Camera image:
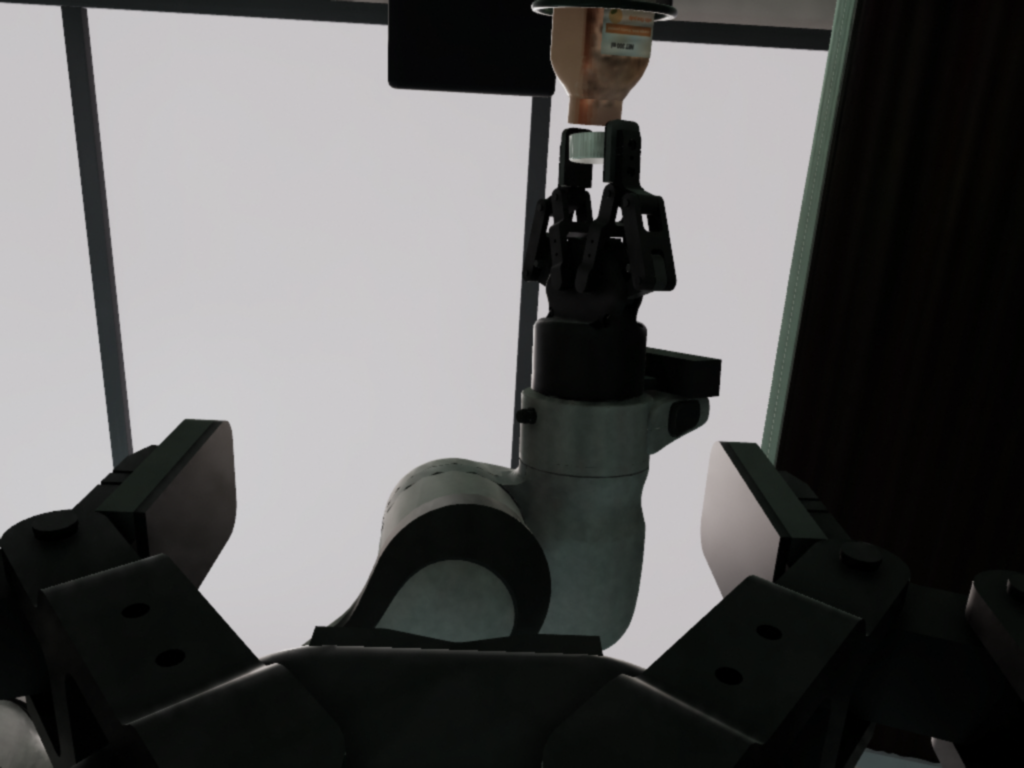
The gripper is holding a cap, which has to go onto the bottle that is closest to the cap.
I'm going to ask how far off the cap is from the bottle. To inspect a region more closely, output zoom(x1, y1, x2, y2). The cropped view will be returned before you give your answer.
zoom(540, 90, 660, 210)
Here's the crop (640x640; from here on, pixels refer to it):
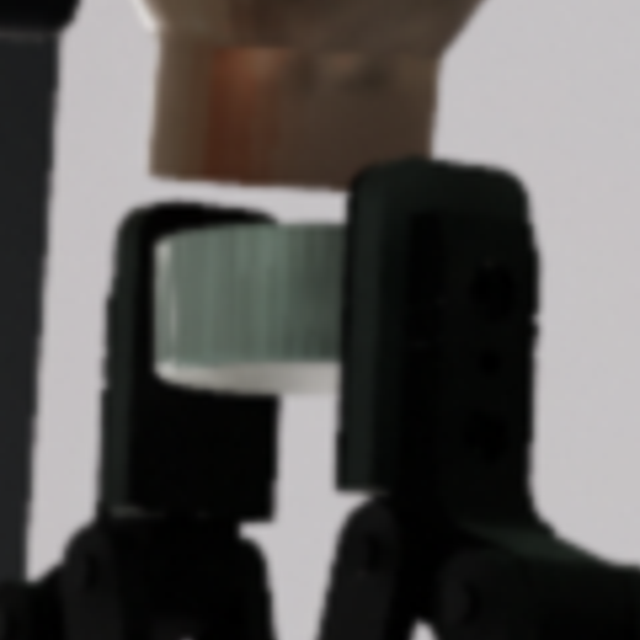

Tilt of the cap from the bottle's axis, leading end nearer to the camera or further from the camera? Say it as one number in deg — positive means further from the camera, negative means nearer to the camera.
10

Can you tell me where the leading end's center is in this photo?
[327, 245]

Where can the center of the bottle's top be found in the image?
[286, 184]

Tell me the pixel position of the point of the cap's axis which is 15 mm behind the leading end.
[322, 373]

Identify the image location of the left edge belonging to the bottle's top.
[142, 175]

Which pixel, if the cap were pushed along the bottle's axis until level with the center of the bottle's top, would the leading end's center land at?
[332, 189]

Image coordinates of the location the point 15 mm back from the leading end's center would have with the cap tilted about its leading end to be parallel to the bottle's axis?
[316, 373]

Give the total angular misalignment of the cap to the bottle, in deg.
10°
